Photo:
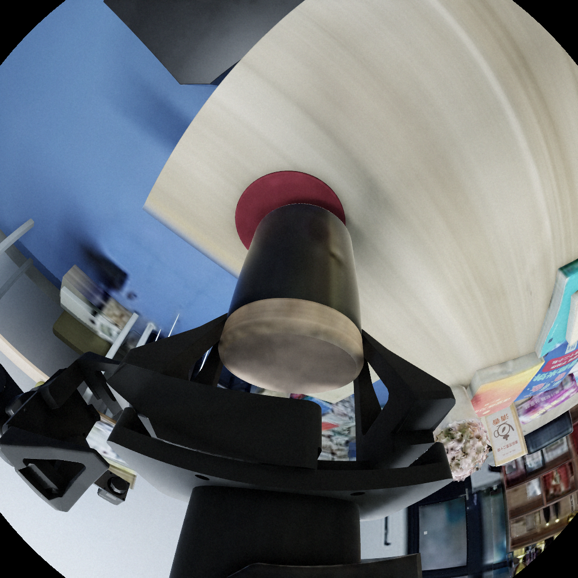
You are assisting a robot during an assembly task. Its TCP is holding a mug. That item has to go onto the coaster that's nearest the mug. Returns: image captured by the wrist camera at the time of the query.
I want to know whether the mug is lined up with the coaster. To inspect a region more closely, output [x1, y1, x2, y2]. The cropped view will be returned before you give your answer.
[90, 130, 410, 450]
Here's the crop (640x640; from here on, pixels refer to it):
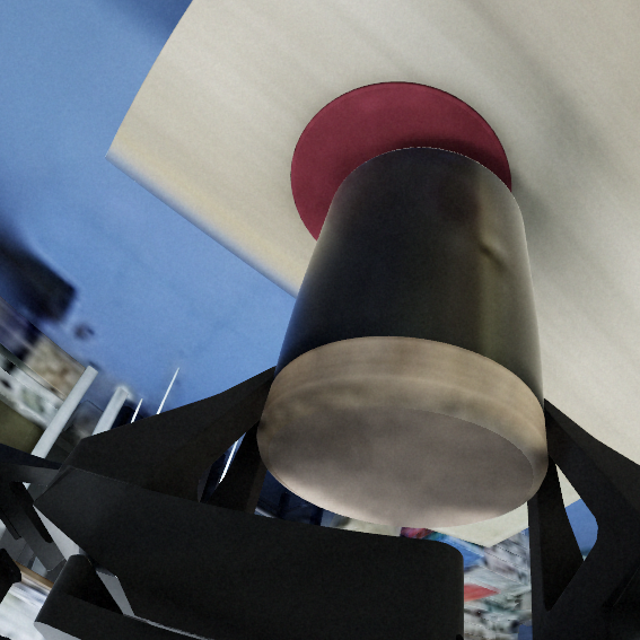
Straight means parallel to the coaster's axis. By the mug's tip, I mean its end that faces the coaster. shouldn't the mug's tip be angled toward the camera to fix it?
no
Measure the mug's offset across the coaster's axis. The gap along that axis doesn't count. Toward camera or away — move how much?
10 mm toward the camera.
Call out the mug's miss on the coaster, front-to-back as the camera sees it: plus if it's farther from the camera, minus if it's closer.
+10 mm
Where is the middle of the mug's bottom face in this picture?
(425,235)
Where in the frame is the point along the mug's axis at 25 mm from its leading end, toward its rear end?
(421,277)
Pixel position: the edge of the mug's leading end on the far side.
(412,305)
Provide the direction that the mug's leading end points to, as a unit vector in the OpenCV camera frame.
[0.10, -0.72, 0.69]
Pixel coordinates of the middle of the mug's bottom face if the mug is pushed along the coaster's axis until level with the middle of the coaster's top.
(427,216)
